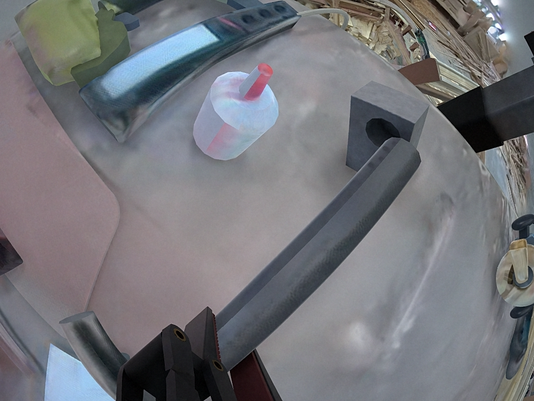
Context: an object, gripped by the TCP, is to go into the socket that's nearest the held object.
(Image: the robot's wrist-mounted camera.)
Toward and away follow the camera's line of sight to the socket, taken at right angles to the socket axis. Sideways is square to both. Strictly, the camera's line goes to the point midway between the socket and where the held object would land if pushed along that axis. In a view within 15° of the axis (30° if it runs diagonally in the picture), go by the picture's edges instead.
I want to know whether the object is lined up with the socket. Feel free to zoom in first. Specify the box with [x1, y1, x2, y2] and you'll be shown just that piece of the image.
[320, 90, 510, 280]
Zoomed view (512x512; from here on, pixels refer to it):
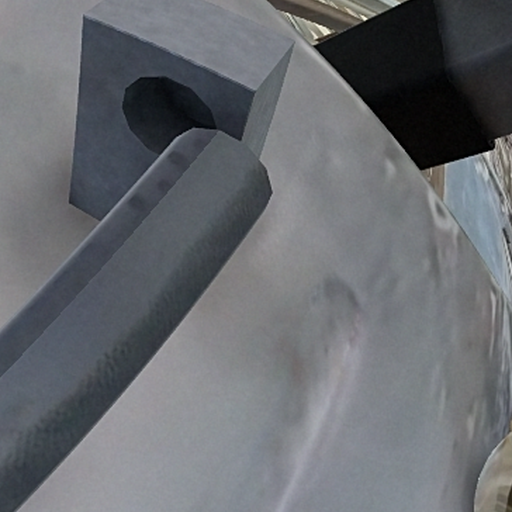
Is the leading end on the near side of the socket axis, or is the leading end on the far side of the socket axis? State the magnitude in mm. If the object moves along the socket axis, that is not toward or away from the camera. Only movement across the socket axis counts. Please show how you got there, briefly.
Leading end at [221, 172], socket at [168, 120]
Gap along the axis ≈ 19.3 mm
Pushed straight in, it lands at [243, 143]
Its miss has a component of 34.0 px to the near side
Scale that way ≈ 2.06 px/mm
Offset = 34.0 / 2.06 = 16.5 mm
=> 16.5 mm to the near side
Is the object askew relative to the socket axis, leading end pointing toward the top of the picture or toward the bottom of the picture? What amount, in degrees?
1° up
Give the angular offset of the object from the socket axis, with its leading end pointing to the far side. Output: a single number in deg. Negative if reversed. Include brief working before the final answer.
If it were straight, the object would be seen about 42° from end-on
It's seen about 48° from end-on
Its back end leans 48 - 42 = 6° to the far side, so its leading end points to the near side
=> -6
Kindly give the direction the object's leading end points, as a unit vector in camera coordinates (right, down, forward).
[0.71, -0.66, 0.23]
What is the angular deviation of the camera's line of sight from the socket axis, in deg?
42
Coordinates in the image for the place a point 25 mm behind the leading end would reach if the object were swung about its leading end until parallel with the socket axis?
[187, 214]
